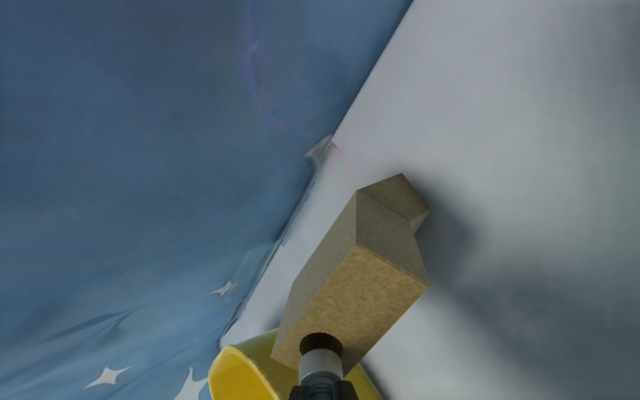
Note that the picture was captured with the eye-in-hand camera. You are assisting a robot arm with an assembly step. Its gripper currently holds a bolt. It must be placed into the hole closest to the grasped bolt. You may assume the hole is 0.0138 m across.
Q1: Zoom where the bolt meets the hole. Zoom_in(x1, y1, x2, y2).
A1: zoom_in(250, 280, 370, 400)
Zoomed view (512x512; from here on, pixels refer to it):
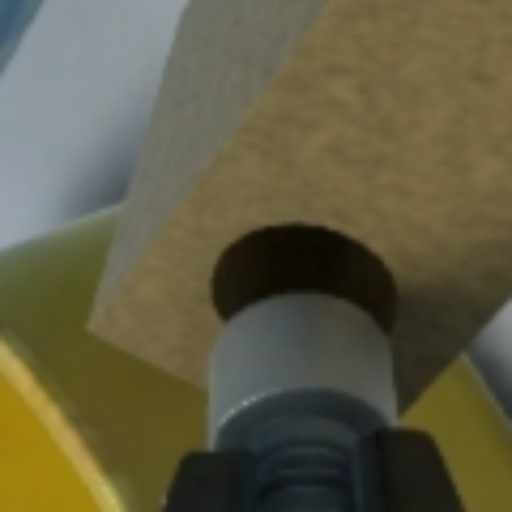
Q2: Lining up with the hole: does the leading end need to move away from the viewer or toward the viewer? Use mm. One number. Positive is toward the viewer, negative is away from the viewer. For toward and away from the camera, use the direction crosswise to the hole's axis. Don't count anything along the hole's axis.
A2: 3.0
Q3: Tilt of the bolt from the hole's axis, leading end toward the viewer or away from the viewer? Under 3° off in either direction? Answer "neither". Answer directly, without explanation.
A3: neither
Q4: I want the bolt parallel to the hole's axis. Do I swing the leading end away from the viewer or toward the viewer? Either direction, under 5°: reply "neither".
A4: neither
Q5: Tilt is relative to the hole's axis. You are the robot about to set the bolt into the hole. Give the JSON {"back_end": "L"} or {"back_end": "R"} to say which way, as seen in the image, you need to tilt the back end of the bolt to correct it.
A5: {"back_end": "L"}
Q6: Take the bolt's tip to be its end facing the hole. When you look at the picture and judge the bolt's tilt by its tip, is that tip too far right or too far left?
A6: The tip is too far left.
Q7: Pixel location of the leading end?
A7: [299, 353]
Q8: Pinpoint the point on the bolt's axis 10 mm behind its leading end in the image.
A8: [305, 484]
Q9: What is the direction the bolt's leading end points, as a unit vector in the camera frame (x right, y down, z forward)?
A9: [-0.04, -0.39, 0.92]
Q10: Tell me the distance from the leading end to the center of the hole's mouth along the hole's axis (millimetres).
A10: 2.3
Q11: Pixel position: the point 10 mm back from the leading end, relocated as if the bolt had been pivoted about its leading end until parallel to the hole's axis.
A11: [283, 482]
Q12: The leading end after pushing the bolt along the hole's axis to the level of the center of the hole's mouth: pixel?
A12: [303, 326]
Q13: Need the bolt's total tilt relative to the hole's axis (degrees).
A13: 8.3
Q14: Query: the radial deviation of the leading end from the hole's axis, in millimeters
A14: 3.0
